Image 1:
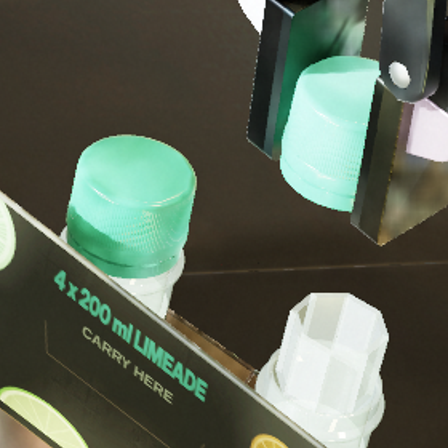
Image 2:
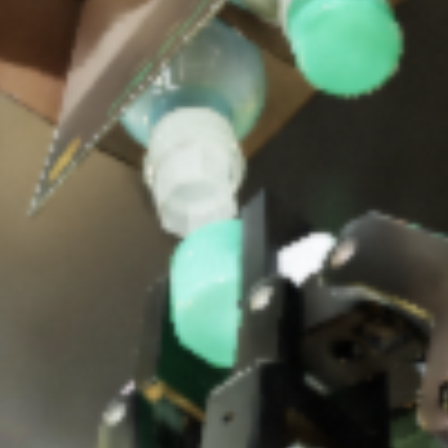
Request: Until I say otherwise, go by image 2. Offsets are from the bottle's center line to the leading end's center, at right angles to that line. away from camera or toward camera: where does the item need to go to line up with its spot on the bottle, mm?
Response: away from camera, 5.9 mm
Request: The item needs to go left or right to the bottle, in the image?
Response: Left
